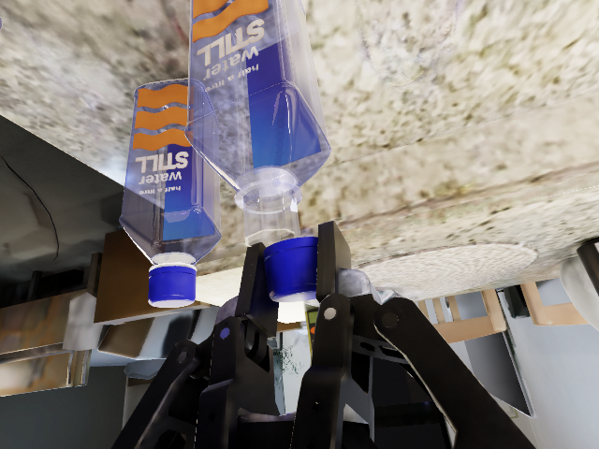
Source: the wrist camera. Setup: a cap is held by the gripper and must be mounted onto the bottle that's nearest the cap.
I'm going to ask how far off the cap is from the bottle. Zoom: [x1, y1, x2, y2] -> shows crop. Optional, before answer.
[230, 160, 390, 320]
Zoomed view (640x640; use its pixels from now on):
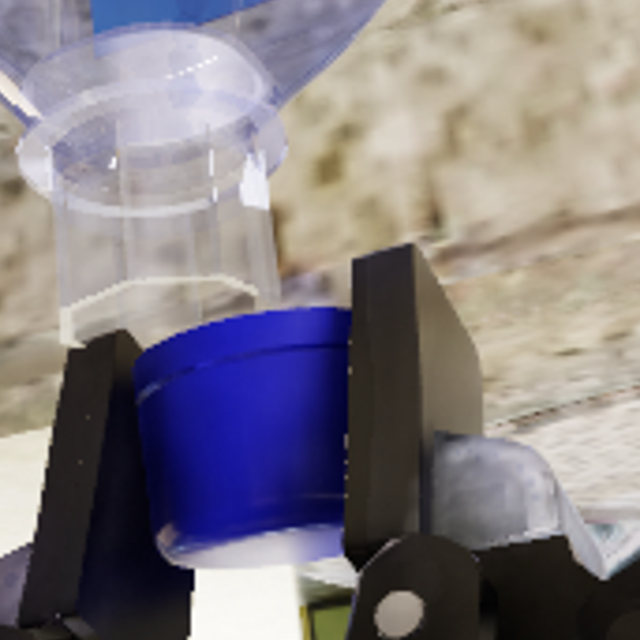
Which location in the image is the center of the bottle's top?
(169, 320)
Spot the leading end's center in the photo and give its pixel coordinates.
(268, 354)
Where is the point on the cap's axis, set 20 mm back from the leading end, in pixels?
(293, 526)
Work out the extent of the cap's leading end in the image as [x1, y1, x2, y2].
[133, 307, 403, 394]
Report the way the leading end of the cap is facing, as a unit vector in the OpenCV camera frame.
[-0.14, -0.92, 0.35]
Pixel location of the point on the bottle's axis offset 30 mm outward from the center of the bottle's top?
(193, 588)
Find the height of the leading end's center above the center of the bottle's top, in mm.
3 mm
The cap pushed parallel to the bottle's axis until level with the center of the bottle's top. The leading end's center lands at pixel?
(265, 327)
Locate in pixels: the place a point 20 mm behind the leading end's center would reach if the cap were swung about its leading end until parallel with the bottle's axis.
(288, 524)
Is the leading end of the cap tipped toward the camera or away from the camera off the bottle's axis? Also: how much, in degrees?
toward, 3 deg
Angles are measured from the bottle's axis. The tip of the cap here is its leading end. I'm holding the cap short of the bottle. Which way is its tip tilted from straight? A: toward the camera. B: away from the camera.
A
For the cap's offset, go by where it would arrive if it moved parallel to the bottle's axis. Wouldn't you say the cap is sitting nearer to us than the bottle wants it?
No
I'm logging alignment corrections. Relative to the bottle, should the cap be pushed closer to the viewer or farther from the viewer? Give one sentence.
It should be pushed closer to the viewer.
